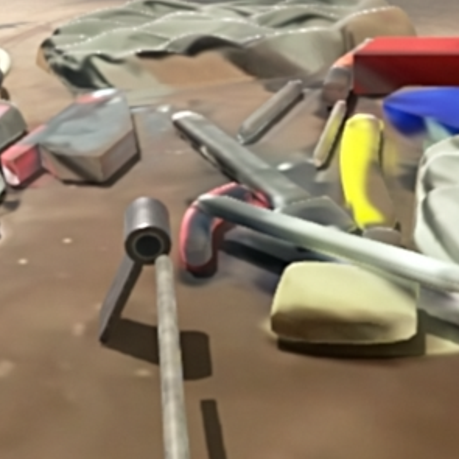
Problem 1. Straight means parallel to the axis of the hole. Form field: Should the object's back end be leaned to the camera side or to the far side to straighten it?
The back end should be leaned 7° to the far side.

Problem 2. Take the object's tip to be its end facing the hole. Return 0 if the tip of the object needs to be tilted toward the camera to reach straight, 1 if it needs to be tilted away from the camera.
0

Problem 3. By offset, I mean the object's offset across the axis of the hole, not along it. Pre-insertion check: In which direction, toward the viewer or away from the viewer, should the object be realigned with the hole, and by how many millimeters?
Away from the viewer, 1.8 mm

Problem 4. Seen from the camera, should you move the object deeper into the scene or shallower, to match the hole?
Deeper

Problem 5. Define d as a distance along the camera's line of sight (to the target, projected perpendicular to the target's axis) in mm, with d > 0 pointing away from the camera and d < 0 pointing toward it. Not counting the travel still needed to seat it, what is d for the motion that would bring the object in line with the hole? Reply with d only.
1.8

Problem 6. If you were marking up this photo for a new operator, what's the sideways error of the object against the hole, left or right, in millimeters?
Right, 4.7 mm
